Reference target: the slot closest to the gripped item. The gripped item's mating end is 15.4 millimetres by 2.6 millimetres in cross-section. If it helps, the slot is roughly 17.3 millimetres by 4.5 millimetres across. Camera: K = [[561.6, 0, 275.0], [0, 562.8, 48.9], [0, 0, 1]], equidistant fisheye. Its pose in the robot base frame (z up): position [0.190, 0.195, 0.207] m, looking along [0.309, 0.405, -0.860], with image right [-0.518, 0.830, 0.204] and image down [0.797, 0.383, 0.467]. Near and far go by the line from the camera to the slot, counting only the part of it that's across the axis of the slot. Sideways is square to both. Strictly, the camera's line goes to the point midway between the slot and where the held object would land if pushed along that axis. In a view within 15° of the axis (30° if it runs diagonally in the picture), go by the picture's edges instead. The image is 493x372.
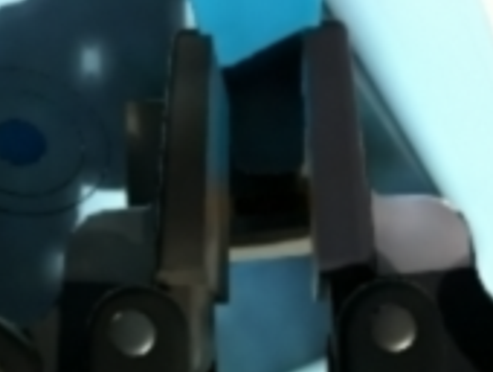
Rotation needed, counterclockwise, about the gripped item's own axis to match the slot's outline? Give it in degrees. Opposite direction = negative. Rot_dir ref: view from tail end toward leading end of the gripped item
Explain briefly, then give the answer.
Across its leading end, its midline runs from (247, 170) to (295, 167)
Matched to the slot, that would run from (247, 172) to (295, 165)
So it's rolled about 5° clockwise
Answer: 5

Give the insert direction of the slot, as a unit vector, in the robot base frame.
[0.77, 0.40, -0.50]

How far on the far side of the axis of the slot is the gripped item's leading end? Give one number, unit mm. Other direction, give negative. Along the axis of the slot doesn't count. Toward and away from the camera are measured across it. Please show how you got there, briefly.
Leading end at (271, 169), slot at (271, 204)
Gap along the axis ≈ 2.4 mm
Pushed straight in, it lands at (269, 172)
Its miss has a component of 27.5 px farther from the camera
Scale that way ≈ 4.03 px/mm
Offset = 27.5 / 4.03 = 6.8 mm
Answer: 6.8

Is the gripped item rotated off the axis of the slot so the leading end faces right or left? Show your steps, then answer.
Leading end at (271, 169)
50 mm back along its center line: (252, 47)
If it were straight, that would be at (323, 54)
The difference has a component of 66.6 px left
At about 6.54 px/mm, that's 66.6 / 6.54 = 10.2 mm
Its tail end leans asin(10.2 / 50) = 12° that way, so its leading end points right
Answer: right

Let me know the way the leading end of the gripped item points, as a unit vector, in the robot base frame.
[0.67, 0.59, -0.44]

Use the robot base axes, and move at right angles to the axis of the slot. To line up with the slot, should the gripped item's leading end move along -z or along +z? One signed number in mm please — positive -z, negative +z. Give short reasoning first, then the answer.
Move right ≈ 3.6 mm, along [-0.14, 0.87, 0.47]
Move farther from the camera ≈ -6.8 mm, along [-0.62, 0.29, -0.73]
z: 3.6 × 0.47 + -6.8 × -0.73 = 6.7 mm
Answer: -6.7

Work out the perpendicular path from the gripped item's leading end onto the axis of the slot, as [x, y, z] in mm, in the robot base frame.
[3.7, 1.1, 6.7]
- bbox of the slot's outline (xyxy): [232, 192, 309, 216]
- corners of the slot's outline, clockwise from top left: (232, 197), (306, 192), (309, 210), (234, 216)
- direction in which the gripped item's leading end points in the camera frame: [0.05, 0.56, 0.83]
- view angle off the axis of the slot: 19°
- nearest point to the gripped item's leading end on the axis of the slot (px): (272, 201)
